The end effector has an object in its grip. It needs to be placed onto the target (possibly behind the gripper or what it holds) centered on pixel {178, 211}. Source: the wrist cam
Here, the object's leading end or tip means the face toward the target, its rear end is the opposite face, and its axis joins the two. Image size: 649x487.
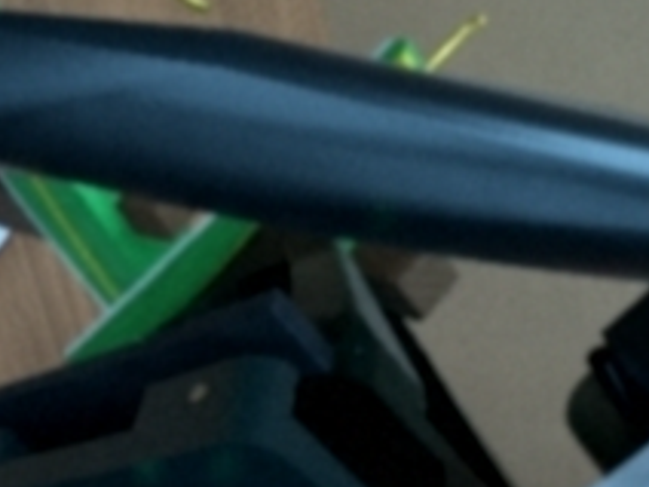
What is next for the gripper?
Swing the object's rear end 7° toward the top of the picture and 17° further from the camera, pivoting on its leading end. Move the object 2.1 mm nearer to the camera. Then slide it straight on.
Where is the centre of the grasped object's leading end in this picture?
x=266, y=222
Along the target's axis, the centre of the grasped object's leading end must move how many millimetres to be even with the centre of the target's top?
34.5 mm
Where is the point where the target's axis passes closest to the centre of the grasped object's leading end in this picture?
x=260, y=222
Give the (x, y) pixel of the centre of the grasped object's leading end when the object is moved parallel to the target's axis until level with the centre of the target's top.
x=183, y=212
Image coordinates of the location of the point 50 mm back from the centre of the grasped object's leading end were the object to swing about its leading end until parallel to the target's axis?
x=420, y=238
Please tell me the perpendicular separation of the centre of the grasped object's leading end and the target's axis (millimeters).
2.1 mm
